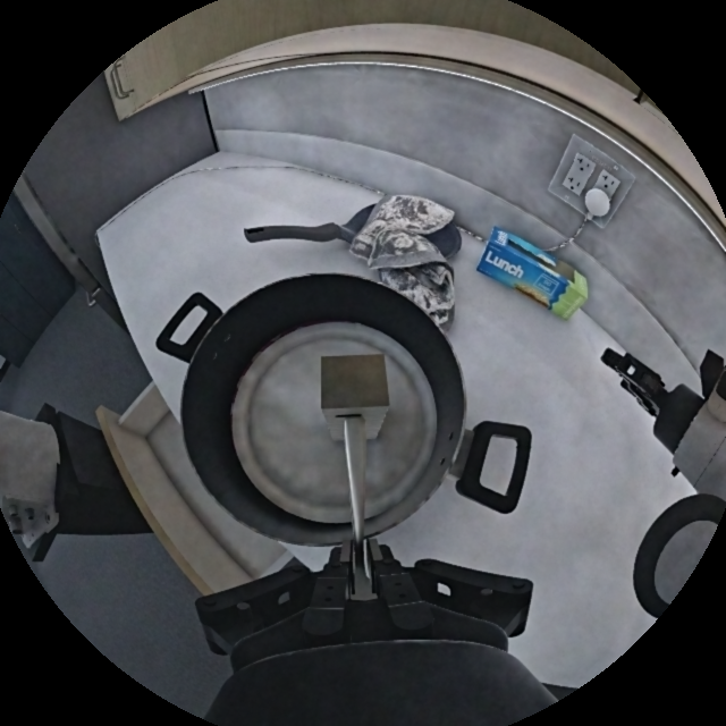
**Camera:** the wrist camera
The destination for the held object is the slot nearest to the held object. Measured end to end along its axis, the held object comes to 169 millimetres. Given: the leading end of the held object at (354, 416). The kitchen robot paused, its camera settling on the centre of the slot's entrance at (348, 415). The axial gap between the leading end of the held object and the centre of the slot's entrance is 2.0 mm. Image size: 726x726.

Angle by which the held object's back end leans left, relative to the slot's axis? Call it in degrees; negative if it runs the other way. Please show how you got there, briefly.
Leading end at (354, 416)
50 mm back along its center line: (357, 493)
If it were straight, that would be at (359, 494)
The difference has a component of 1.3 px left
At about 1.62 px/mm, that's 1.3 / 1.62 = 0.8 mm
Its back end leans asin(0.8 / 50) = 1° that way, so its leading end points right
Final answer: 1

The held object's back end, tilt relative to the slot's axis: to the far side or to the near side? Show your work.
If it were straight, the held object would be seen about 74° from end-on
It's seen about 82° from end-on
Its back end leans 82 - 74 = 8° to the far side, so its leading end points to the near side
Final answer: far side
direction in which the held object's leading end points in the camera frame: [-0.04, -0.94, 0.33]
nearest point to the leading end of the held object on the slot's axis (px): (348, 418)
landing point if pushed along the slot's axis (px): (354, 413)
